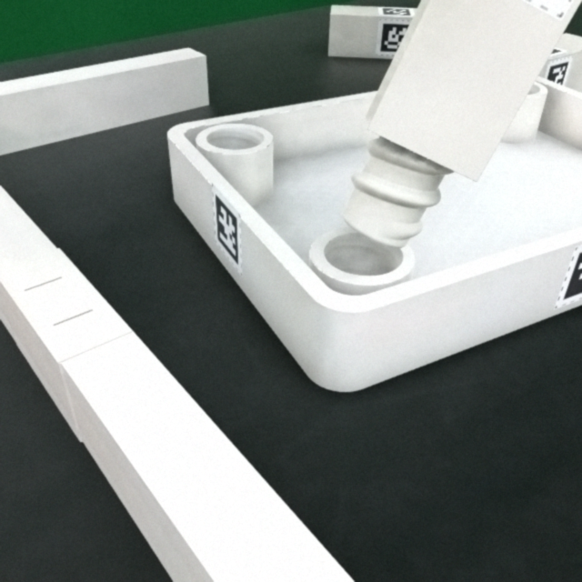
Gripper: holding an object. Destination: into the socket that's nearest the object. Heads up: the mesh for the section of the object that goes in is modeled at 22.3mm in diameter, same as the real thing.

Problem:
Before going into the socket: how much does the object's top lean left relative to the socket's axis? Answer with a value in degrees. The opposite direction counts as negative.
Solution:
-21
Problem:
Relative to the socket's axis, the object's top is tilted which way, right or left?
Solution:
right
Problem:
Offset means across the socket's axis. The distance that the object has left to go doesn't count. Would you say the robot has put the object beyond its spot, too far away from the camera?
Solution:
No
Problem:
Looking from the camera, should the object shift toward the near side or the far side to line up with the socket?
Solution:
Far side
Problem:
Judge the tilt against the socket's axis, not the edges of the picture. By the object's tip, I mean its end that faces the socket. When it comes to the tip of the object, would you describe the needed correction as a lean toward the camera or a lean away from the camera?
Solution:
Away
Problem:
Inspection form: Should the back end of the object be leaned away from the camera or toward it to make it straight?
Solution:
The back end should be leaned 16° toward the camera.
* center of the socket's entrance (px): (363, 253)
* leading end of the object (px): (372, 231)
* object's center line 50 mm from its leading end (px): (463, 57)
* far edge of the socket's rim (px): (365, 233)
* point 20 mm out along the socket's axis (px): (369, 195)
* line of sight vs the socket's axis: 57°
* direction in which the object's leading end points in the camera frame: [-0.41, 0.83, 0.38]
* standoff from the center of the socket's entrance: 1.52 cm
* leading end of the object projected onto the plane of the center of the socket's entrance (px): (367, 275)
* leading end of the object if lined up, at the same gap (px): (368, 210)
